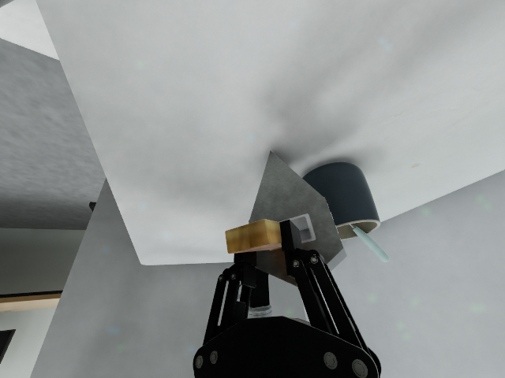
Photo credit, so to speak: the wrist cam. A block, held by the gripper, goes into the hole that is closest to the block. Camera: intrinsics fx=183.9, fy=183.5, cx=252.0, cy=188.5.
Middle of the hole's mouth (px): (288, 232)
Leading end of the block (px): (281, 238)
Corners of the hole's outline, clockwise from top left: (268, 226), (305, 216), (311, 238), (272, 248)
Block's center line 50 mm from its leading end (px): (253, 237)
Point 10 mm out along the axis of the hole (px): (284, 229)
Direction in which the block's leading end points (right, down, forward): [0.49, 0.24, 0.84]
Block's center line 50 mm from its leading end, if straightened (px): (255, 221)
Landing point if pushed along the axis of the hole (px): (282, 238)
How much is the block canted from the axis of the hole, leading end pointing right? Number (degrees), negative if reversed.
3
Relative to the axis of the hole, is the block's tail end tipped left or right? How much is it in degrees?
Left, 3°
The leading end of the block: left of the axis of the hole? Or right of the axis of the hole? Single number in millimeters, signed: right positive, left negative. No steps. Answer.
-5.7
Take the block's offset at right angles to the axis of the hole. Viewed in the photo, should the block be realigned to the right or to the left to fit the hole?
Right
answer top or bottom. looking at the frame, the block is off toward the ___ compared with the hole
bottom
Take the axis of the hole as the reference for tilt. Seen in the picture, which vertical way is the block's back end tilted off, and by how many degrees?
Down, 11°
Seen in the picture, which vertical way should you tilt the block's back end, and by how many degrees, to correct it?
Up, 11°
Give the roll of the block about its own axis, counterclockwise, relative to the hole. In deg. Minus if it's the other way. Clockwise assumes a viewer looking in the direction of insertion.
-1
